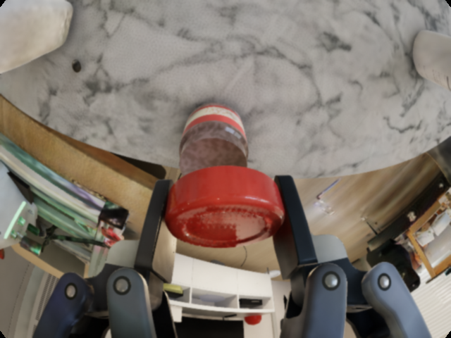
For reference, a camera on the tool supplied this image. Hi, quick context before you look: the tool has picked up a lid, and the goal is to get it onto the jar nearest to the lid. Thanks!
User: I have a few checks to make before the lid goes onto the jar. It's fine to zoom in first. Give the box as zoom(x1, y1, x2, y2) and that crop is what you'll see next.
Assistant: zoom(100, 40, 340, 280)
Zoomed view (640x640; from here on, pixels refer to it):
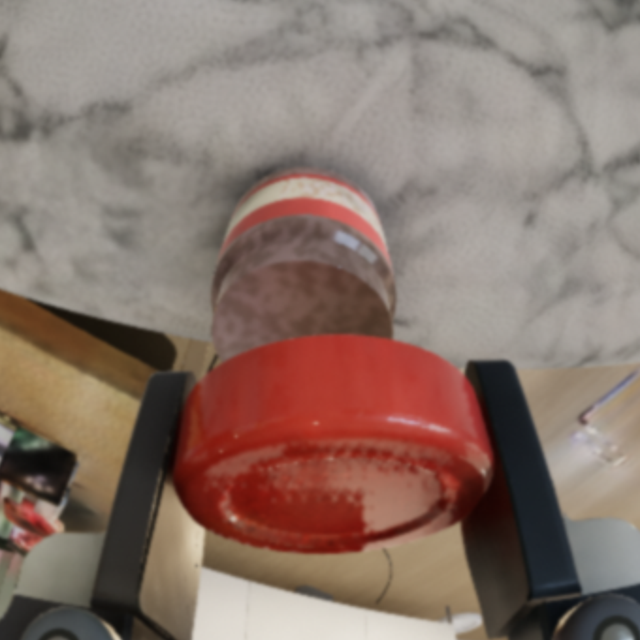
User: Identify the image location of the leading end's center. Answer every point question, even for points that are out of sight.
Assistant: (331,430)
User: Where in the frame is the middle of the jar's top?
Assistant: (302,339)
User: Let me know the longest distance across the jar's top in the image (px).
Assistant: 182 px
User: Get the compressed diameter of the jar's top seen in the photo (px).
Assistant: 142 px
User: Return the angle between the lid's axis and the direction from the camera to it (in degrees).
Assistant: 59 deg
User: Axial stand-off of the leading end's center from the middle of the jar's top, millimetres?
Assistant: 36 mm
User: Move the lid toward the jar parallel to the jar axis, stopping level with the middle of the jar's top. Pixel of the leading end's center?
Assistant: (328,294)
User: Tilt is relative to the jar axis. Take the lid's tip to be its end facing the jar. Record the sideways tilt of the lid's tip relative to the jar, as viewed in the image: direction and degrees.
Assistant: Left, 2°
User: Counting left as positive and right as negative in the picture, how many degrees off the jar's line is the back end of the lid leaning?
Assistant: -2°
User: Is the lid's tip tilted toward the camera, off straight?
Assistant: Yes.
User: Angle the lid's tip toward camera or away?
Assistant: away
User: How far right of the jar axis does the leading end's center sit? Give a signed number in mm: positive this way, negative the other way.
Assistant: 5
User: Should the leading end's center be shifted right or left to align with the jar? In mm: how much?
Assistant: Left, 5 mm
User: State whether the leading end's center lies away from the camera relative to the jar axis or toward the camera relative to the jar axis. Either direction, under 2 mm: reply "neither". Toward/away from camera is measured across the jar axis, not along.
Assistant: Toward
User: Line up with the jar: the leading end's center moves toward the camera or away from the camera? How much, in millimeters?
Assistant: Away, 12 mm
